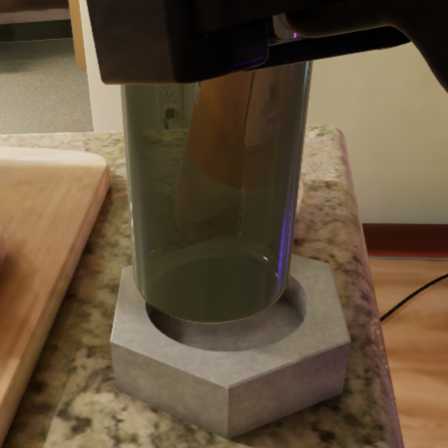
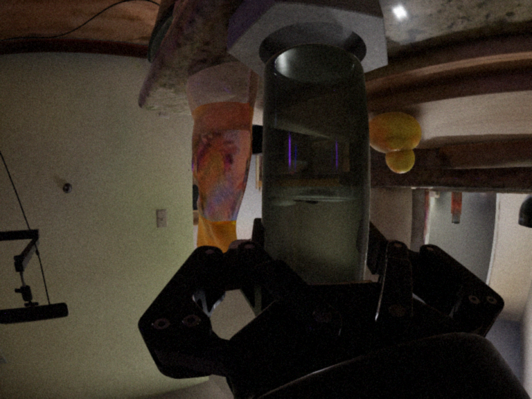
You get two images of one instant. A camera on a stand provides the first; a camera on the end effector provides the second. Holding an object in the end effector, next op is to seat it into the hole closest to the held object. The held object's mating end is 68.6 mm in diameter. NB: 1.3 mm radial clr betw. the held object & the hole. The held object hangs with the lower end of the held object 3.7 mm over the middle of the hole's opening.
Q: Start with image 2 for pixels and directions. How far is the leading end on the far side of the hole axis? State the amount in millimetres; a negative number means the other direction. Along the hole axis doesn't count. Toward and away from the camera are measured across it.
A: 10.0

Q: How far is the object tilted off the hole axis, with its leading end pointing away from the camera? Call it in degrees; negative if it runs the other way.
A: 1
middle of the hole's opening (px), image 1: (224, 300)
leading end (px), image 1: (209, 284)
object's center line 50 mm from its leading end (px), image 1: (211, 184)
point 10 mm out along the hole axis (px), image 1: (225, 281)
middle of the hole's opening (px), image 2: (312, 54)
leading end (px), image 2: (313, 65)
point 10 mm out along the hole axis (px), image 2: (313, 66)
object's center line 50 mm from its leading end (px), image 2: (315, 133)
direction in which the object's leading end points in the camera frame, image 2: [0.01, -1.00, -0.04]
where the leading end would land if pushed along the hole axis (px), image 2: (312, 61)
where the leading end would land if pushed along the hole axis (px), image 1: (209, 290)

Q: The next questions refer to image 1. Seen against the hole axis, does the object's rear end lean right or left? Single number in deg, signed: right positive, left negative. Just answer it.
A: 1

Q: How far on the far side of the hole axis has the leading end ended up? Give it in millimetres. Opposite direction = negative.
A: 7.3

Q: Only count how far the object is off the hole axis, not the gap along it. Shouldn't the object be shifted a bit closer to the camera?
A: Yes
